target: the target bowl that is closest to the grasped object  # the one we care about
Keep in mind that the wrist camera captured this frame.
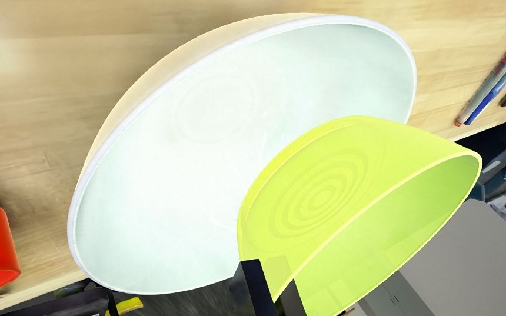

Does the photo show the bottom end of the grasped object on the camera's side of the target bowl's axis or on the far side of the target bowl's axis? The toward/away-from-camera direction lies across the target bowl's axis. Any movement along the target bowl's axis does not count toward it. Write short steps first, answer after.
Leading end at (312, 188), target bowl at (273, 193)
Gap along the axis ≈ 6.3 mm
Pushed straight in, it lands at (306, 179)
Its miss has a component of 7.9 px away from the camera
Scale that way ≈ 0.86 px/mm
Offset = 7.9 / 0.86 = 9.2 mm
Final answer: Far side
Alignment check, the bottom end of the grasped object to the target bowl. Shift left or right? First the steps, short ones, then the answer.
Leading end at (312, 188), target bowl at (273, 193)
Gap along the axis ≈ 6.3 mm
Pushed straight in, it lands at (306, 179)
Its miss has a component of 34.4 px right
Scale that way ≈ 1.93 px/mm
Offset = 34.4 / 1.93 = 17.8 mm
Final answer: Left
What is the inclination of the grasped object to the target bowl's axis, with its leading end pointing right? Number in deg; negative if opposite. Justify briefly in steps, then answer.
Leading end at (312, 188)
30 mm back along its center line: (350, 230)
If it were straight, that would be at (347, 234)
The difference has a component of 3.7 px right
At about 2.11 px/mm, that's 3.7 / 2.11 = 1.8 mm
Its back end leans asin(1.8 / 30) = 3° that way, so its leading end points left
Final answer: -3
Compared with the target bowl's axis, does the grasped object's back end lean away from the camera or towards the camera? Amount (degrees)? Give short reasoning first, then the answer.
If it were straight, the grasped object would be seen about 66° from end-on
It's seen about 62° from end-on
Its back end leans 66 - 62 = 4° towards the camera, so its leading end points away from the camera
Final answer: 4 degrees towards
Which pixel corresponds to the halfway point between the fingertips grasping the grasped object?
(256, 269)
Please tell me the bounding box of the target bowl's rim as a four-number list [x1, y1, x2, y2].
[76, 24, 411, 290]
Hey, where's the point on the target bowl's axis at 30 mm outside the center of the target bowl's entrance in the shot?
(306, 241)
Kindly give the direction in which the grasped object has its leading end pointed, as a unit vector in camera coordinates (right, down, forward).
[-0.53, -0.66, 0.53]
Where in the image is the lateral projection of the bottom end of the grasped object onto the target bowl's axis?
(280, 202)
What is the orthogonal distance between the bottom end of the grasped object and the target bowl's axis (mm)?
20.0
